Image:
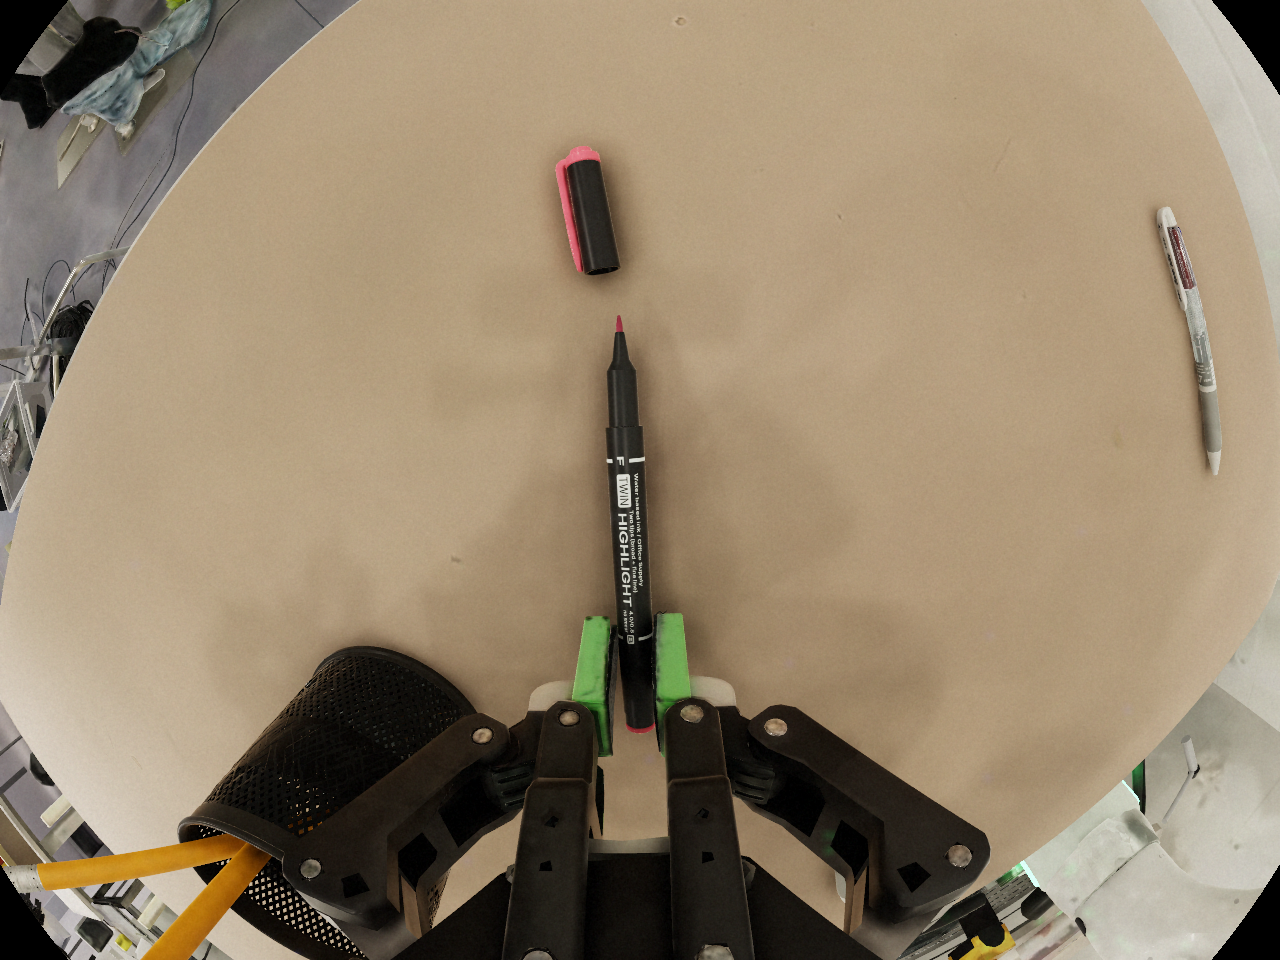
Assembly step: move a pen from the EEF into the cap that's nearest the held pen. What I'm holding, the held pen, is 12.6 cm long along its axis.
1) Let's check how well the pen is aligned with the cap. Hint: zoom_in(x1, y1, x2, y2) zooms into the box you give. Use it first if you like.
zoom_in(520, 200, 710, 390)
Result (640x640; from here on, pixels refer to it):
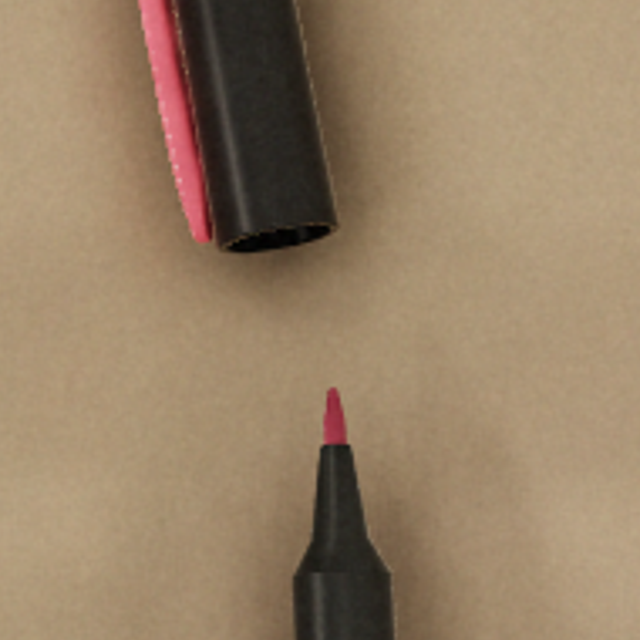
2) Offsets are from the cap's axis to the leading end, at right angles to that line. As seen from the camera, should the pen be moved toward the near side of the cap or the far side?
far
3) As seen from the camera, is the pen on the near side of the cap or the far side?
near
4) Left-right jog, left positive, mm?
2.2 mm
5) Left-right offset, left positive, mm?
-2.2 mm
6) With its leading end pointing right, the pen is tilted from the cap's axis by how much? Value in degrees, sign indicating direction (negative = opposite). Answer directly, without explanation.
+8
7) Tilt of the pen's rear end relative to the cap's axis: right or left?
left
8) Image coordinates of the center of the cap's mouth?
(278, 239)
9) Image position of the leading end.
(332, 387)
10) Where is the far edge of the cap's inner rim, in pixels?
(280, 248)
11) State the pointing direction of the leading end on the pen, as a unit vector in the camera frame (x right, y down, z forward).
[-0.05, -0.99, -0.12]
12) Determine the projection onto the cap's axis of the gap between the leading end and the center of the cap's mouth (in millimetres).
13.8
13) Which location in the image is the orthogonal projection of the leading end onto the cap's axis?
(307, 395)
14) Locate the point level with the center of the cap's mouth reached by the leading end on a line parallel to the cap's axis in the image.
(303, 227)
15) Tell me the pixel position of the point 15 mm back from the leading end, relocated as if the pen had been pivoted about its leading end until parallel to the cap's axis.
(365, 564)
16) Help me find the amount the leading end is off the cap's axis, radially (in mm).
3.8
